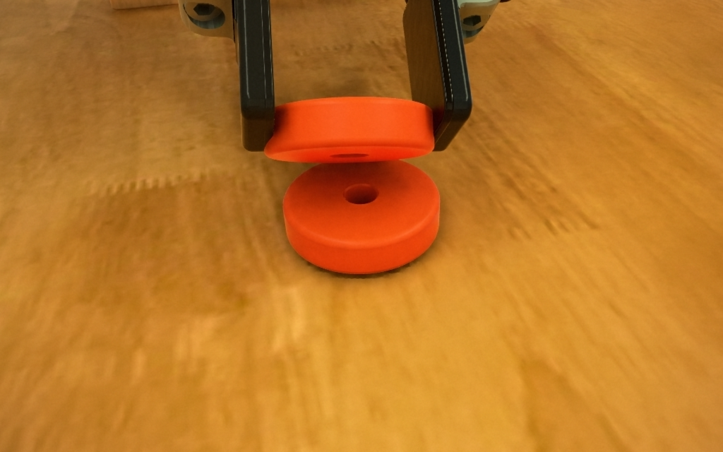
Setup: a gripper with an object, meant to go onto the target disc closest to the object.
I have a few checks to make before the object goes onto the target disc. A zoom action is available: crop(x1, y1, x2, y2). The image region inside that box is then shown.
crop(170, 70, 540, 440)
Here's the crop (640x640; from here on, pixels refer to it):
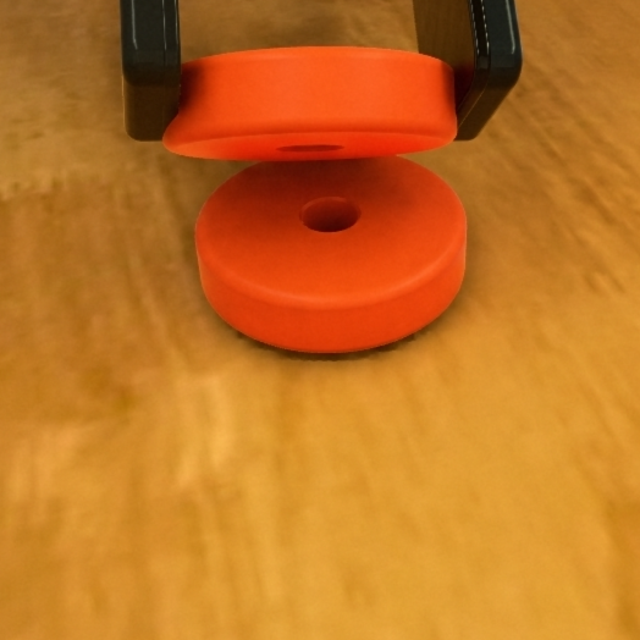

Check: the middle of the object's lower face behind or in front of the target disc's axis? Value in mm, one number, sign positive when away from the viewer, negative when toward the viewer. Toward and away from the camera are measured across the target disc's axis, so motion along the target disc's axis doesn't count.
-3.0

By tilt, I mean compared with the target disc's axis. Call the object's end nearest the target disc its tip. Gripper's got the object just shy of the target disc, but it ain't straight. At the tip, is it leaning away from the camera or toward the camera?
Toward

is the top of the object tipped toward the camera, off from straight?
no

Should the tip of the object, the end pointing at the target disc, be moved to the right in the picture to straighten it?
Yes

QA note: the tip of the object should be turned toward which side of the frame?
Right
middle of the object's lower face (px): (310, 148)
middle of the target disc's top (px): (330, 214)
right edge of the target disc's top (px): (466, 206)
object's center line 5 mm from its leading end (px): (308, 109)
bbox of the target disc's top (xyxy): [196, 144, 466, 299]
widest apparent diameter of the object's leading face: 295 px
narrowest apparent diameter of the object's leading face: 30 px
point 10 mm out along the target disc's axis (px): (326, 151)
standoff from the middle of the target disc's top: 12.5 mm
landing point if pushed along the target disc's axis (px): (315, 227)
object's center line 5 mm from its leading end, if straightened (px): (308, 114)
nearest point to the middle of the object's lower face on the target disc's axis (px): (326, 135)
